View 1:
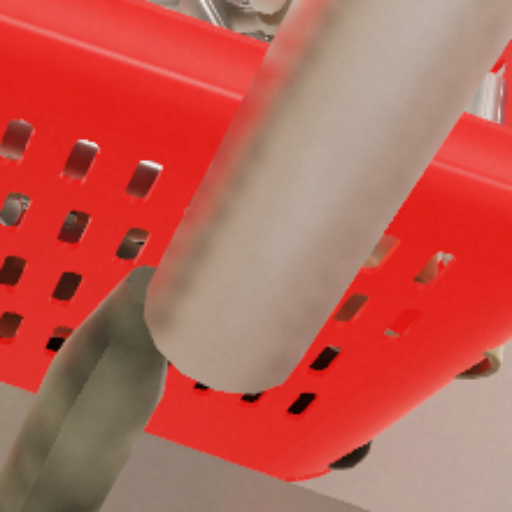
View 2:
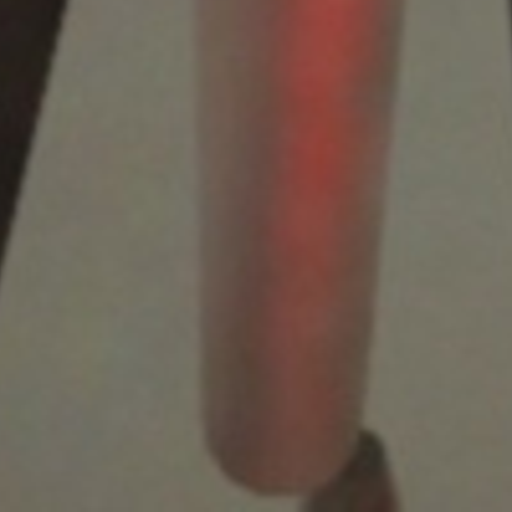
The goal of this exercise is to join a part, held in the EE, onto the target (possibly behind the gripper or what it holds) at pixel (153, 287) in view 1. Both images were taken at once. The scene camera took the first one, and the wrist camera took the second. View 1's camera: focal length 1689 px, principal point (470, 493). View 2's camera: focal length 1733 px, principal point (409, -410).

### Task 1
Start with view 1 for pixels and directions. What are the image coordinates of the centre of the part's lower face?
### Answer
(224, 325)
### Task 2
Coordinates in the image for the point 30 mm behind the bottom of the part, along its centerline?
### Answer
(393, 32)
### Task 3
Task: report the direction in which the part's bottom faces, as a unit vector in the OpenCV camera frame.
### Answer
[-0.44, 0.51, 0.74]
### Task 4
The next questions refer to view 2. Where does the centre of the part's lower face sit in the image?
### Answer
(283, 414)
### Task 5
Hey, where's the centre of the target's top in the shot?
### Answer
(358, 453)
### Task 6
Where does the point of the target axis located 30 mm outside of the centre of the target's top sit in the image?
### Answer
(382, 227)
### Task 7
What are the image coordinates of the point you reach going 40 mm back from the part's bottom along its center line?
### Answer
(296, 93)
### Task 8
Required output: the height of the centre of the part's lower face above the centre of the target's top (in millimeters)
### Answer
2 mm
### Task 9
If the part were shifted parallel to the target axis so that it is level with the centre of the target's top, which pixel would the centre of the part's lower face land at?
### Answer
(282, 427)
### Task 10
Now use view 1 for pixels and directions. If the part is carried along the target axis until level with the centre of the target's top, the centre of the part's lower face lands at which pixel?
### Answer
(215, 340)
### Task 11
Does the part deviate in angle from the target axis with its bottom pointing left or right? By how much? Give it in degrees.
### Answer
0°
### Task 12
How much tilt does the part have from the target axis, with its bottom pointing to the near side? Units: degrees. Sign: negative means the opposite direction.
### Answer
1
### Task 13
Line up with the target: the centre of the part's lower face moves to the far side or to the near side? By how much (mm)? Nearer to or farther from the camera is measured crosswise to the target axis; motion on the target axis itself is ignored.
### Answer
far side, 2 mm
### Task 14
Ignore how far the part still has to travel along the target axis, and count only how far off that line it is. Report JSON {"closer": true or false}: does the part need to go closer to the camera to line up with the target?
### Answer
{"closer": false}
